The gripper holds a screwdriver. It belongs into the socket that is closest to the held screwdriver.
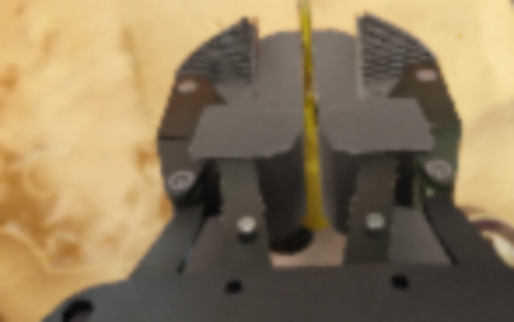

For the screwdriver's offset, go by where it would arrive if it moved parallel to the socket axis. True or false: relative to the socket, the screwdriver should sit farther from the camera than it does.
False
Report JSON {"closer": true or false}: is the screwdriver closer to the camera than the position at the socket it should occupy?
{"closer": false}
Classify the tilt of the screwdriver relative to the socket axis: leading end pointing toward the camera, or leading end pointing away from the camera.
Away
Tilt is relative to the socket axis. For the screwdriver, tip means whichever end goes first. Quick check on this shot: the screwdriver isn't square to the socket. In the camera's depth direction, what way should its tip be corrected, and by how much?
Toward the camera, 8°
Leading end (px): (317, 216)
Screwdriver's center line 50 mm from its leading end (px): (311, 122)
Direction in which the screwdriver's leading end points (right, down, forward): [0.07, 0.91, 0.41]
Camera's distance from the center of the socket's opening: 24.0 cm
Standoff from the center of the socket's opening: 2.2 mm
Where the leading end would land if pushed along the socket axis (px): (317, 220)
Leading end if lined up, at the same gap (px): (287, 232)
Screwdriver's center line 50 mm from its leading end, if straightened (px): (309, 114)
